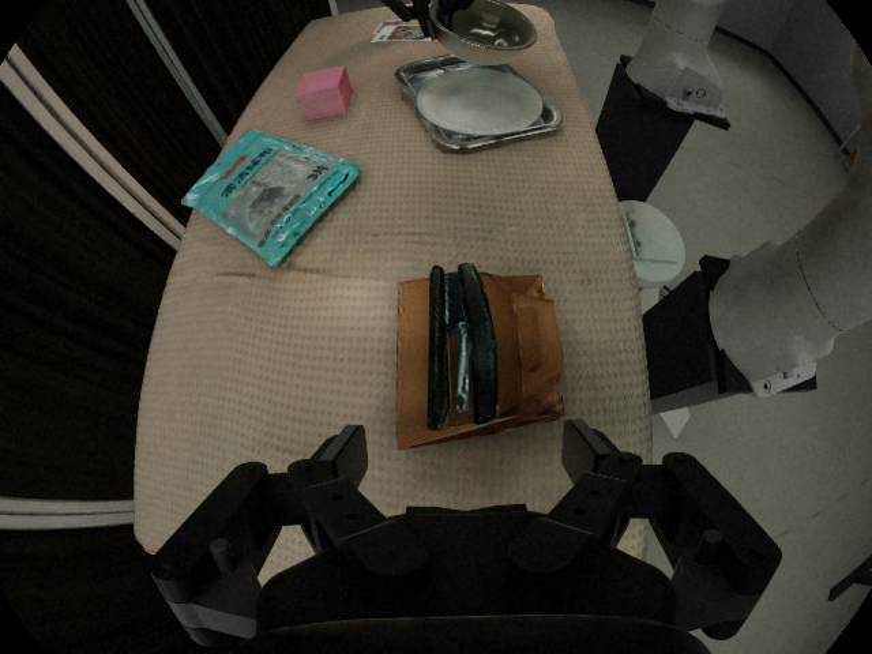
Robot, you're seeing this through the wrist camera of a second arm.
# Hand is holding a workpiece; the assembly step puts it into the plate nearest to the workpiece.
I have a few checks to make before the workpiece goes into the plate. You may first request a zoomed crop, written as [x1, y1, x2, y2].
[350, 0, 570, 220]
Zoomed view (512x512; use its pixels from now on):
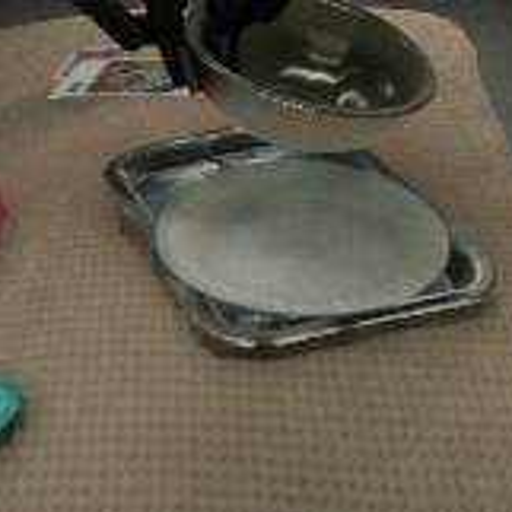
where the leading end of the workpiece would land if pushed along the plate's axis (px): [290, 222]
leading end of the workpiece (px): [291, 114]
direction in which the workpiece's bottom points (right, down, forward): [-0.15, 0.14, 0.98]
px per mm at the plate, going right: 1.6
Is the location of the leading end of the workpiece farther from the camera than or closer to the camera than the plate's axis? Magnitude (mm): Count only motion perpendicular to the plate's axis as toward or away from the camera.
Can't tell exactly from this view: somewhere between 9.0 mm closer and 7.0 mm farther. I'd look again from closer, or from another side.
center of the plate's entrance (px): [304, 226]
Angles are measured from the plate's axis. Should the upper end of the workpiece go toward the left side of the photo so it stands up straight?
Yes
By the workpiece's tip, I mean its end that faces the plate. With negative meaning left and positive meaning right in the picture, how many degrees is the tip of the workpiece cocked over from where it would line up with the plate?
-13°
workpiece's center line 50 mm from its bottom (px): [312, 48]
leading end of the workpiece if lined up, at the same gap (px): [306, 117]
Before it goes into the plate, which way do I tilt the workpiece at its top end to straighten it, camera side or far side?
Far side
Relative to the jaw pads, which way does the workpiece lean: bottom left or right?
left
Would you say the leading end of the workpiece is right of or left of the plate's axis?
left
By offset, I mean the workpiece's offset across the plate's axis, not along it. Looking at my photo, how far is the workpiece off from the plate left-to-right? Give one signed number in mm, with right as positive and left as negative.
-8.4 mm
